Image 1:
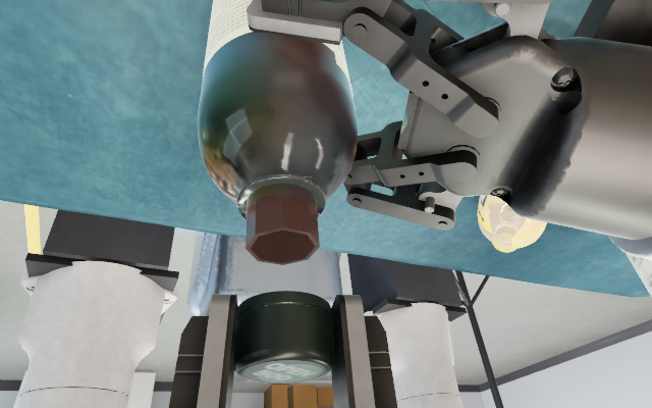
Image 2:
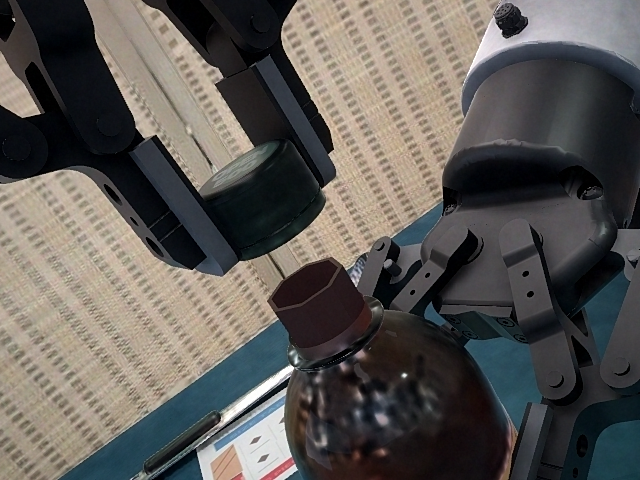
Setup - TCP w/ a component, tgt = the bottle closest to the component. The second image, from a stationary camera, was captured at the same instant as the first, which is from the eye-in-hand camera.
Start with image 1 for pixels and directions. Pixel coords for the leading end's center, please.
(284, 310)

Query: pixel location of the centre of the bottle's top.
(282, 247)

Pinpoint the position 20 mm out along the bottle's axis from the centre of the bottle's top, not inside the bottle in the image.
(284, 304)

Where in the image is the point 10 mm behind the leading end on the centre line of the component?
(284, 341)

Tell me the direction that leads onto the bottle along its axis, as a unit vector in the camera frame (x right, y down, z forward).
[-0.08, -0.80, 0.59]

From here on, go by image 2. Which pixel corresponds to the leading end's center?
(278, 226)

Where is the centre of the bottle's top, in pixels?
(304, 283)

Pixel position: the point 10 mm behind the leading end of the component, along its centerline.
(258, 195)

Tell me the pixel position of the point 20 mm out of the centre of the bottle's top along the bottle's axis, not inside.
(267, 226)

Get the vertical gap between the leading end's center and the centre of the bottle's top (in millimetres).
20 mm

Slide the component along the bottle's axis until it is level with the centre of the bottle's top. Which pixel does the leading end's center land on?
(315, 284)

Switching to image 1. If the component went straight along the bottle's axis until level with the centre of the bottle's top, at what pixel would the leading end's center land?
(283, 255)

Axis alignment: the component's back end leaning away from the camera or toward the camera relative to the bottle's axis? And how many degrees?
0°

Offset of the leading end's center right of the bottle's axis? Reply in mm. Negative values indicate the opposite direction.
0

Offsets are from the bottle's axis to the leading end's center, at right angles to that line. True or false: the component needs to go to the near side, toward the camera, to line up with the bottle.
True

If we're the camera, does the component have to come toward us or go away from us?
toward us

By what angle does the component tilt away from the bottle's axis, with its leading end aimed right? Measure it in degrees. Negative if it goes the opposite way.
1

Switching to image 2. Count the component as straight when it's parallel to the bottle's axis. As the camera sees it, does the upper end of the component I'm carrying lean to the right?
No
